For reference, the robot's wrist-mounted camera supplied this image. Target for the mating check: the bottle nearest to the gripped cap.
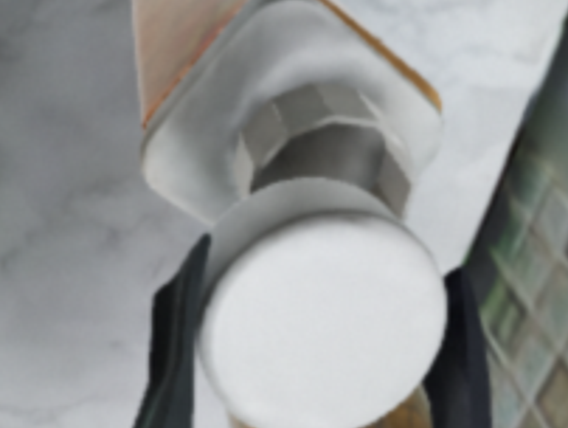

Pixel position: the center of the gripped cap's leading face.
(300, 286)
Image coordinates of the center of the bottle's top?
(333, 197)
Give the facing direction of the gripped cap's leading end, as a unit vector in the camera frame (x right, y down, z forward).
[-0.26, -0.37, 0.89]
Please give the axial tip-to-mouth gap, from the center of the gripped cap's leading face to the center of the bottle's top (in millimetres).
23.1
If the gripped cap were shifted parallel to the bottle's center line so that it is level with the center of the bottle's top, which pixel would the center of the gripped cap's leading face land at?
(275, 219)
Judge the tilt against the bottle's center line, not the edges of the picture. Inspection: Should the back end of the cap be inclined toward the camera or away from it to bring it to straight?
The back end should be inclined 11° away from the camera.
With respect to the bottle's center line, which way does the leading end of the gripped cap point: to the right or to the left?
Left
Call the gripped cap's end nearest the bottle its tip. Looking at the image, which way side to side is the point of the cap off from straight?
Left
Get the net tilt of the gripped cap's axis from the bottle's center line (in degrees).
12
